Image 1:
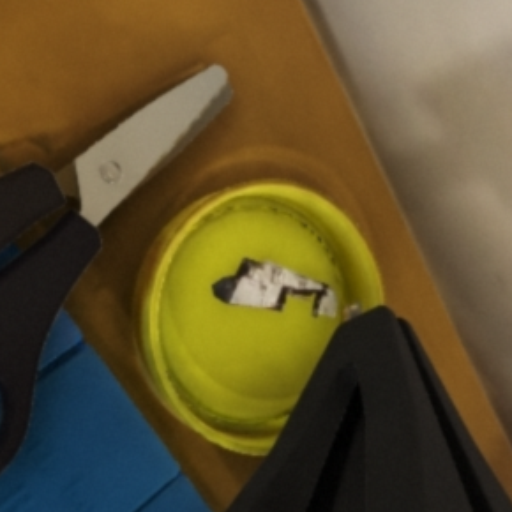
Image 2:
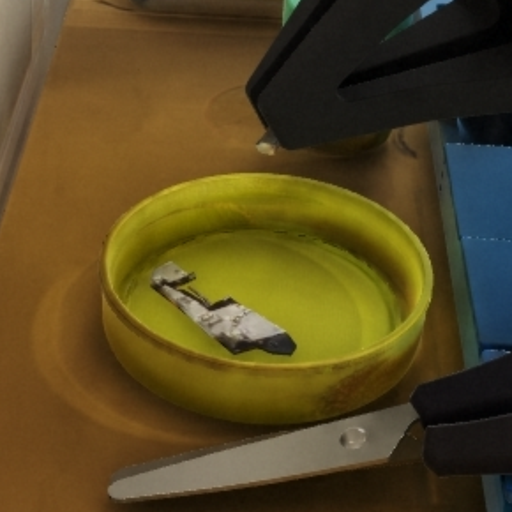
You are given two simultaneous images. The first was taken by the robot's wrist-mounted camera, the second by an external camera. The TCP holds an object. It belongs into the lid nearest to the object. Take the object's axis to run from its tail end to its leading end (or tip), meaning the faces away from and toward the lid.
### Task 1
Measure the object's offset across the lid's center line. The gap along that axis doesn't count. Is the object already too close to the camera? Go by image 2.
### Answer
Yes
